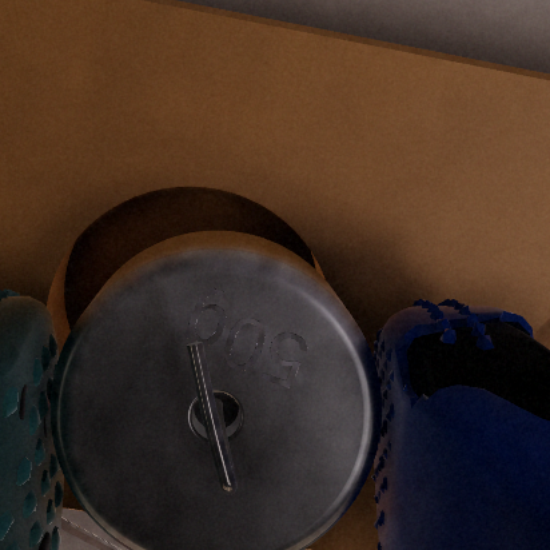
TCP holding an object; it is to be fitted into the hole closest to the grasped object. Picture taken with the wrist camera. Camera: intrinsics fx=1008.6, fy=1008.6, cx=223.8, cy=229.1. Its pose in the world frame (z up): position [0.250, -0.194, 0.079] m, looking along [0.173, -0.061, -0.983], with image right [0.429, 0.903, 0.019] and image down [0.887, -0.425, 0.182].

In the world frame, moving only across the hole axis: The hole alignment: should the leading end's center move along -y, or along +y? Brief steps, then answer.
Move right ≈ -2.4 mm, along [0.44, 0.90, 0.00]
Move to the far side ≈ -2.9 mm, along [0.90, -0.44, 0.00]
y: -2.4 × 0.9 + -2.9 × -0.44 = -0.9 mm
Answer: -y
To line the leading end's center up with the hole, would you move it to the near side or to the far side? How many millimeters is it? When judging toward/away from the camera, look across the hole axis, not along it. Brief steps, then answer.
Leading end at x=216, y=368, hole at x=189, y=329
Gap along the axis ≈ 2.3 mm
Pushed straight in, it lands at x=216, y=360
Its miss has a component of 31.5 px to the far side
Scale that way ≈ 10.75 px/mm
Offset = 31.5 / 10.75 = 2.9 mm
Answer: 2.9 mm to the near side
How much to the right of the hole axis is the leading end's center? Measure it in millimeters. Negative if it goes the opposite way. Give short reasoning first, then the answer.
Leading end at x=216, y=368, hole at x=189, y=329
Gap along the axis ≈ 2.3 mm
Pushed straight in, it lands at x=216, y=360
Its miss has a component of 27.0 px right
Scale that way ≈ 11.17 px/mm
Offset = 27.0 / 11.17 = 2.4 mm
Answer: 2.4
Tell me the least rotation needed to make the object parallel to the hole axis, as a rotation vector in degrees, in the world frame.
[1, 5, 0]
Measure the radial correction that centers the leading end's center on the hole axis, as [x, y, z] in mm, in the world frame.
[-3.7, -0.9, 0.0]
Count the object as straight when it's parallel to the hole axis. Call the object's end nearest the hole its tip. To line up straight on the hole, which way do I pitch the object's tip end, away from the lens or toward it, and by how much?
Toward the lens, 5°
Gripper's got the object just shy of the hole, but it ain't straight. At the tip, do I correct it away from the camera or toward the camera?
Toward
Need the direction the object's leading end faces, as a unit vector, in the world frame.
[0.08, -0.02, -1.00]
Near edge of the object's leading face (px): x=218, y=229
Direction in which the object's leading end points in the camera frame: [0.00, -0.10, 1.00]
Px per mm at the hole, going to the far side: 10.8
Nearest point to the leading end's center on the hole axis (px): x=189, y=336
